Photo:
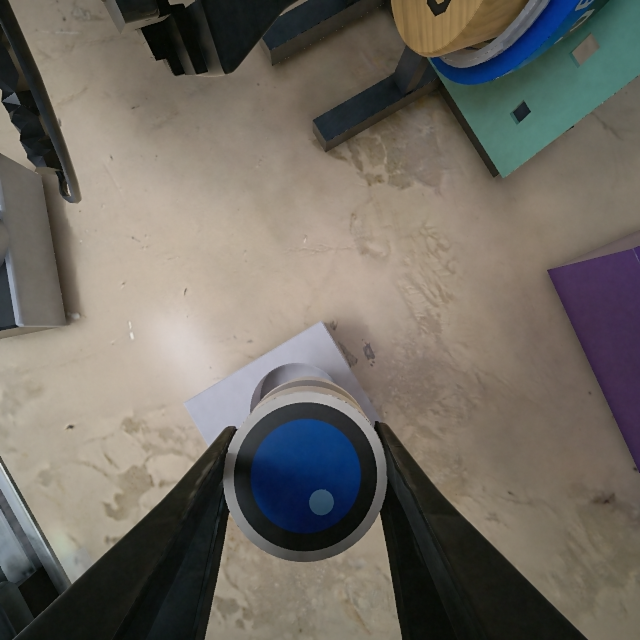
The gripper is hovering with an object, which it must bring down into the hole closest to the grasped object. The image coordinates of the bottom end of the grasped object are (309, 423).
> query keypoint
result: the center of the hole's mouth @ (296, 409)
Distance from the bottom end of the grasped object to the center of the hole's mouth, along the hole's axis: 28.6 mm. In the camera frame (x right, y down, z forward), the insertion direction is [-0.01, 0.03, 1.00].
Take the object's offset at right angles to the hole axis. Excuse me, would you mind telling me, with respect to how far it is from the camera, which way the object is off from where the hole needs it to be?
Too near the camera

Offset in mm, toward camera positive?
4 mm

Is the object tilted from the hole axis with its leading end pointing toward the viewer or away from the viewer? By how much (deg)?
2° away

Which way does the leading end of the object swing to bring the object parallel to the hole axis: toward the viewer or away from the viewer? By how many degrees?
2° toward
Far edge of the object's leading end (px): (301, 472)
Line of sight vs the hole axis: 19°
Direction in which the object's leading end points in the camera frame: [-0.02, 0.07, 1.00]
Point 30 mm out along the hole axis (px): (292, 429)
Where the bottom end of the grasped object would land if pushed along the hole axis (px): (310, 405)
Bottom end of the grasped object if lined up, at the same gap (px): (292, 428)
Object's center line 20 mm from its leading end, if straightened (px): (307, 442)
